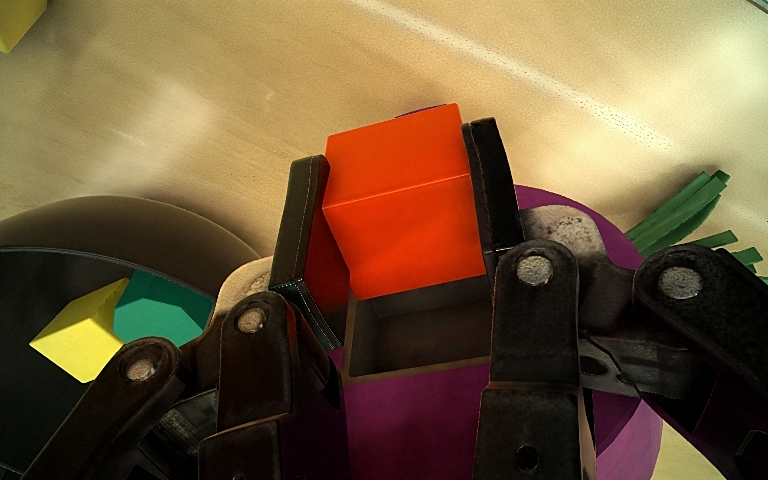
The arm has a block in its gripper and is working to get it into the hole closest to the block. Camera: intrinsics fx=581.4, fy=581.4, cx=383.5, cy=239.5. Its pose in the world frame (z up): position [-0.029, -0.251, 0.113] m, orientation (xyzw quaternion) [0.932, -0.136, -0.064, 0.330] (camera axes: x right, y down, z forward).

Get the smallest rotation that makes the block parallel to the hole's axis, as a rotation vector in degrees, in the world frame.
[0, 0, 1]
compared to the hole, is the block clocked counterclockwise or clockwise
counterclockwise
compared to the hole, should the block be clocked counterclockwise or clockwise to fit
clockwise
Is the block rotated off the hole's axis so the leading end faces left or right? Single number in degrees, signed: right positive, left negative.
-1
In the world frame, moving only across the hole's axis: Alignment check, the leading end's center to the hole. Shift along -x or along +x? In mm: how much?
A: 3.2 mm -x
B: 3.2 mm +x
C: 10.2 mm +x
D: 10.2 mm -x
A
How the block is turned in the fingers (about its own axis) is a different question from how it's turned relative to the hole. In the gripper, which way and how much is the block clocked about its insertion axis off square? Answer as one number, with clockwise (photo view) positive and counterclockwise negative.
-3°
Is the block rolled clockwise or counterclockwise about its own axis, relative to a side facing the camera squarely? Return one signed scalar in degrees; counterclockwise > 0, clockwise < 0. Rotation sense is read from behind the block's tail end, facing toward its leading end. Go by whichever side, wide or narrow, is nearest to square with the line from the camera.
-8
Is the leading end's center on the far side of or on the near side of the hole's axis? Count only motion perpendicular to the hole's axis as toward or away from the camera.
far side
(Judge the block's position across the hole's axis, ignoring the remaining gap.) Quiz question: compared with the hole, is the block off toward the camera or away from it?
Away from it
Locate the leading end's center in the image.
(421, 245)
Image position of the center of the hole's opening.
(421, 311)
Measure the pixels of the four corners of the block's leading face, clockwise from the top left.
(360, 221), (478, 194), (496, 273), (356, 303)
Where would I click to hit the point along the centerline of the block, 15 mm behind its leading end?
(405, 196)
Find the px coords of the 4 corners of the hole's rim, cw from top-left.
(359, 277), (485, 252), (499, 354), (348, 378)
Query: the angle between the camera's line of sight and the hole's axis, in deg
46
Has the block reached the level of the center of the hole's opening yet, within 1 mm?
no
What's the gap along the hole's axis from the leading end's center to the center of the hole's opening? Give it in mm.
10.8 mm
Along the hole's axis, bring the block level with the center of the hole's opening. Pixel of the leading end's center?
(432, 276)
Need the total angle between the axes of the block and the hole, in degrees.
1
